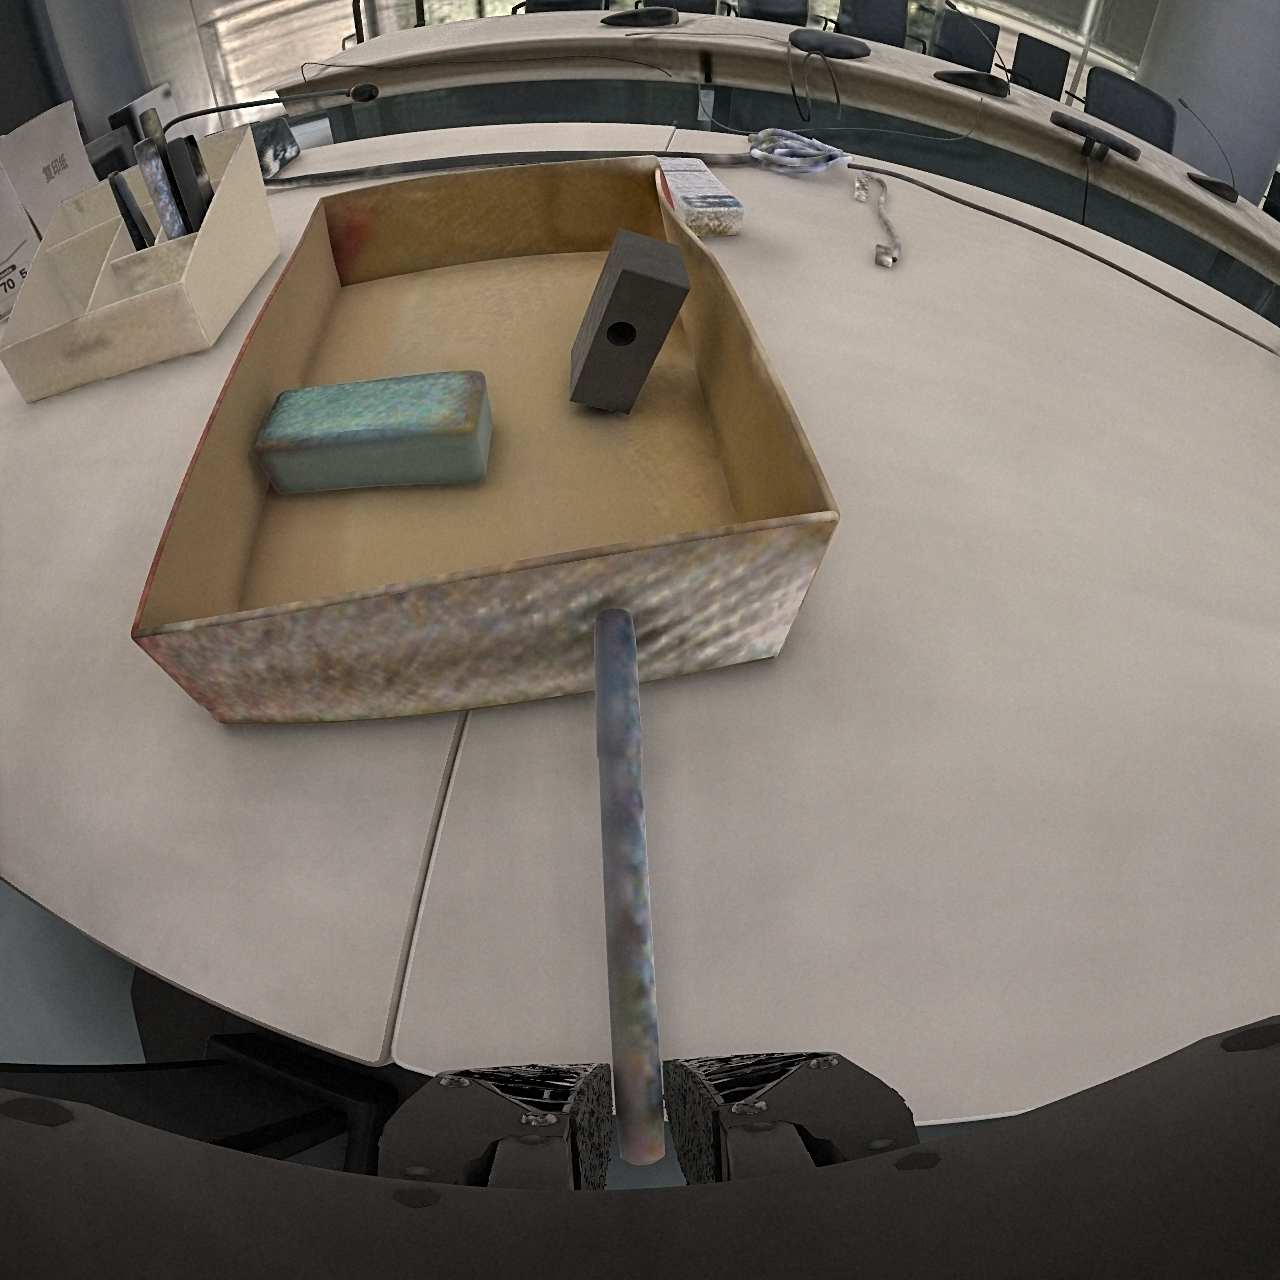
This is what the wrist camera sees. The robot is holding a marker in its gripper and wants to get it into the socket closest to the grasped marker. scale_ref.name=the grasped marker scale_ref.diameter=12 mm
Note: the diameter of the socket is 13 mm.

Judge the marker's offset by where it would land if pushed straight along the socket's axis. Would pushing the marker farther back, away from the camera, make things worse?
Yes

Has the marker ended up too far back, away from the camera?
Yes

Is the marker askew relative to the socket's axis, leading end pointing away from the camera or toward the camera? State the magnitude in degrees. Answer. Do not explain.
0 deg

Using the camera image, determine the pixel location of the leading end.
(613, 615)

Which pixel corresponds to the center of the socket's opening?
(621, 334)

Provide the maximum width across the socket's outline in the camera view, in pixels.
30 px

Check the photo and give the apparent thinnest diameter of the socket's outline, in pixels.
24 px

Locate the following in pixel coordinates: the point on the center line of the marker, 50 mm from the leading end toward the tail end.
(621, 781)

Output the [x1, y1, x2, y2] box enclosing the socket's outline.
[606, 321, 636, 345]

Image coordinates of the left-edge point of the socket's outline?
(606, 334)

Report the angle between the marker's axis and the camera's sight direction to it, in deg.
57 deg

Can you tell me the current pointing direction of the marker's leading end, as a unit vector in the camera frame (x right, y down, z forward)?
[-0.06, -0.86, 0.51]

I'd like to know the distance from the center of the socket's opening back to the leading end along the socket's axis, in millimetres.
140 mm

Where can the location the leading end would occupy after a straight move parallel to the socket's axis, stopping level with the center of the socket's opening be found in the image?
(604, 342)
